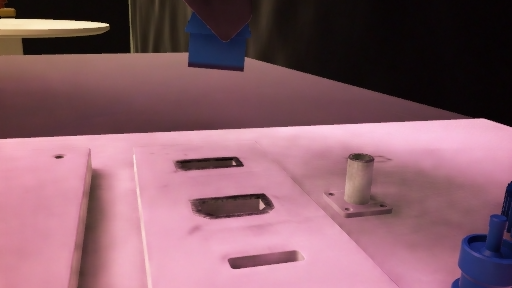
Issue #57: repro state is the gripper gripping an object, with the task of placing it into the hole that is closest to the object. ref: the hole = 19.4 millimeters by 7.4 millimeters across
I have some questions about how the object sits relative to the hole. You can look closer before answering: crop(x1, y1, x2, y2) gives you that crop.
crop(110, 10, 310, 210)
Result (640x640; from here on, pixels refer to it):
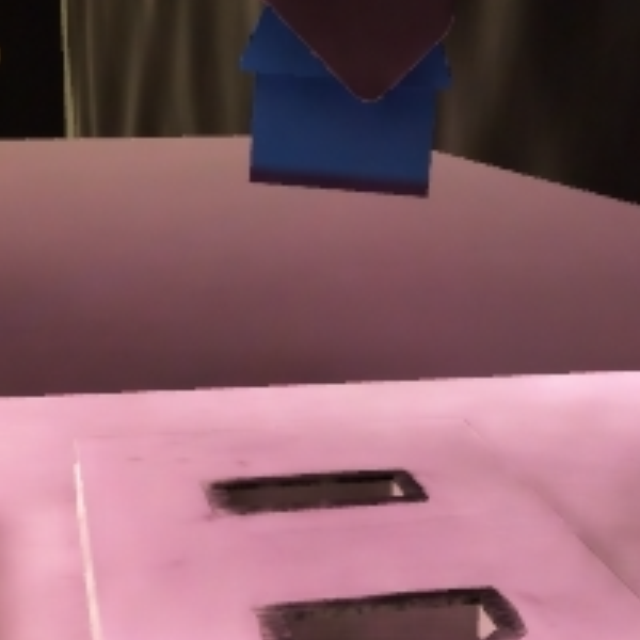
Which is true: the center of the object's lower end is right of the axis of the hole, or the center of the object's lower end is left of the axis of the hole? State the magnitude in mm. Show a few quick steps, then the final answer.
Leading end at [339, 186], hole at [316, 490]
Gap along the axis ≈ 33.2 mm
Pushed straight in, it lands at [337, 486]
Its miss has a component of 21.0 px right
Scale that way ≈ 9.07 px/mm
Offset = 21.0 / 9.07 = 2.3 mm
Answer: 2.3 mm right
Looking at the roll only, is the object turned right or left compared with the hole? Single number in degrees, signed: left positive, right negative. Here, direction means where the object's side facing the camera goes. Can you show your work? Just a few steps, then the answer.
Across its leading end, its midline runs from [251, 179] to [426, 194]
Matched to the hole, that would run from [252, 181] to [424, 191]
So it's rolled about 13° left
Answer: 13
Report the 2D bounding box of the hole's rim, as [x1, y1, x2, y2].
[223, 474, 409, 507]
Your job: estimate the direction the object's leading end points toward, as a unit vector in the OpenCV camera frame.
[-0.09, 0.96, 0.26]
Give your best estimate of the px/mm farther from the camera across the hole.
3.0
